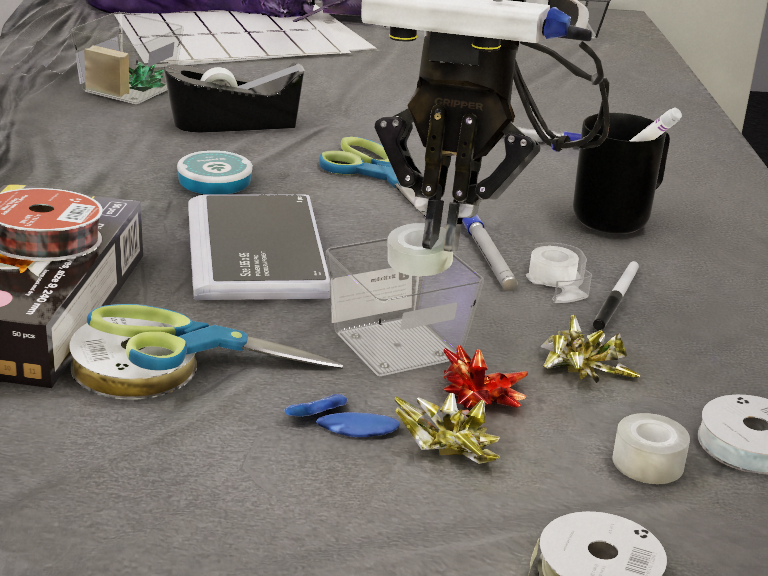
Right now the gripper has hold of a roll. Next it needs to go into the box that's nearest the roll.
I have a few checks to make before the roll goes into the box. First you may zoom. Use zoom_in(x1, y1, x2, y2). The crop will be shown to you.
zoom_in(260, 130, 570, 440)
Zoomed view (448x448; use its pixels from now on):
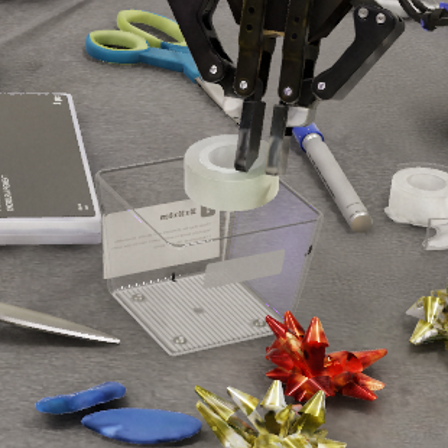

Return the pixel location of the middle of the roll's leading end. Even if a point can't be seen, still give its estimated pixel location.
(231, 187)

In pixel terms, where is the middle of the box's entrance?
(208, 194)

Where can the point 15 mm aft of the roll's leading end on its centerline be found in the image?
(231, 164)

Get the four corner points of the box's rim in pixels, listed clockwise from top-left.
(94, 172), (239, 147), (324, 217), (172, 246)

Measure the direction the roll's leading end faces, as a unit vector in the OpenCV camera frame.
[0.01, 0.85, 0.52]

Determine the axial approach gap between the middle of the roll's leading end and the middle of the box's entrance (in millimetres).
6.8 mm

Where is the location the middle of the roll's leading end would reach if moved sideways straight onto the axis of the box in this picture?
(209, 183)

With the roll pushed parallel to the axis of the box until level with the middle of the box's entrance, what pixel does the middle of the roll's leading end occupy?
(230, 198)

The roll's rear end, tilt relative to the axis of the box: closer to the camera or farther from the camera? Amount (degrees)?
Closer, 4°

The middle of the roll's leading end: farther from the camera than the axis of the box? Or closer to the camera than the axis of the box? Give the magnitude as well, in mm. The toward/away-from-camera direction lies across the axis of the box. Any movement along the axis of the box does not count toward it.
Closer, 2.7 mm

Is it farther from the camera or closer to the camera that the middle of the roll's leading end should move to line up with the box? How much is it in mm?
Farther, 2.7 mm

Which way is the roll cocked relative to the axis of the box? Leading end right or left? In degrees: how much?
Right, 4°

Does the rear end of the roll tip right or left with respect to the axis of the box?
Left
